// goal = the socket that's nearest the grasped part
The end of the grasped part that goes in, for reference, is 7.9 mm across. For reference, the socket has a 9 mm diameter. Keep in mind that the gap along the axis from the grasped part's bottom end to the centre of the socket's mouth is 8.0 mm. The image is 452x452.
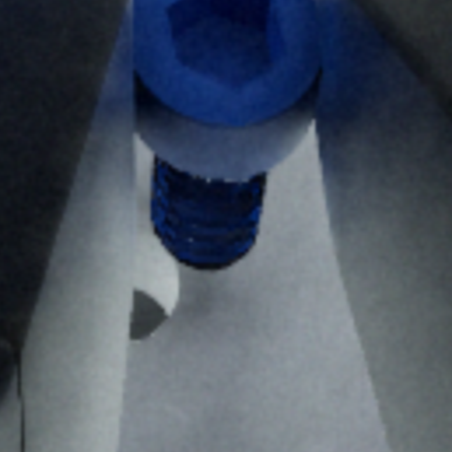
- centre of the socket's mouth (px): (118,280)
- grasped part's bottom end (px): (205,216)
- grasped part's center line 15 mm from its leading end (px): (214,124)
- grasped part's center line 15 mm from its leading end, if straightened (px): (211,127)

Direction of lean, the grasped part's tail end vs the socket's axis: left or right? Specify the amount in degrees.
1 degree right

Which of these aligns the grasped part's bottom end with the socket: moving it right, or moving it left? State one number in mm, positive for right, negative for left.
-6

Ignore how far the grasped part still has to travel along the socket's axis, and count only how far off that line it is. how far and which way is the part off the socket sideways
6 mm right

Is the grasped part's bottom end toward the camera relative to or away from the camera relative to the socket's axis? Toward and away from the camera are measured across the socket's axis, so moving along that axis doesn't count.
away

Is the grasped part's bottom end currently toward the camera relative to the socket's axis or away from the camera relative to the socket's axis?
away
